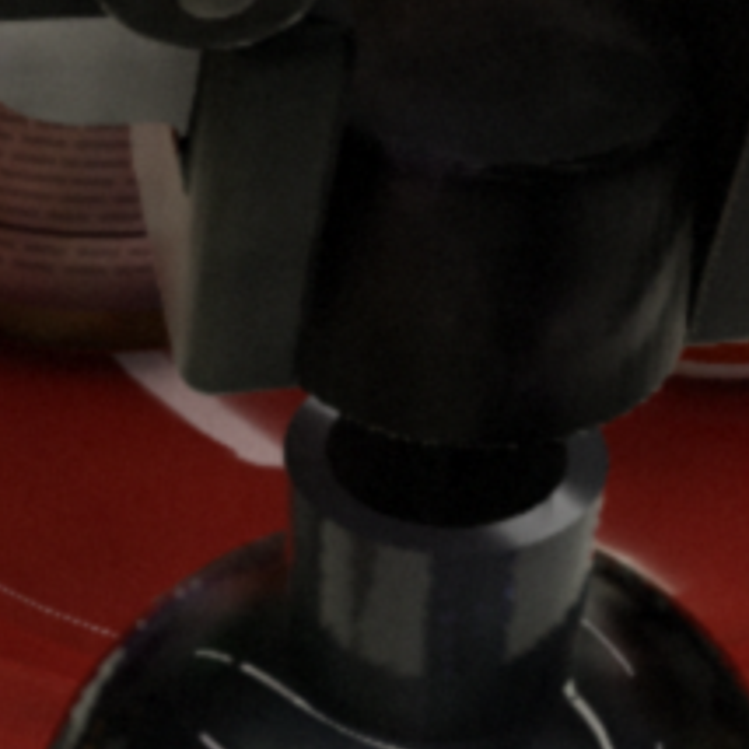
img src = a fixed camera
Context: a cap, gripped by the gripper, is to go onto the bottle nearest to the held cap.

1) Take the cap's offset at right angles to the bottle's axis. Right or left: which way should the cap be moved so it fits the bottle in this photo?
left
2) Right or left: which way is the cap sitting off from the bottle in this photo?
right
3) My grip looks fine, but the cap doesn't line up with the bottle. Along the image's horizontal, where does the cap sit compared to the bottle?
To the right of it.
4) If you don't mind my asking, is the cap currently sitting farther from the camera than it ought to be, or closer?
closer
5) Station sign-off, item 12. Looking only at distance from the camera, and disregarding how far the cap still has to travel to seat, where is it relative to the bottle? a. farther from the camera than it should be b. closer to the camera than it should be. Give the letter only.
b
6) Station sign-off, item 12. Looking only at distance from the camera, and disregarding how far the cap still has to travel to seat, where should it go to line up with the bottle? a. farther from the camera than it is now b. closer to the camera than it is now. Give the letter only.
a
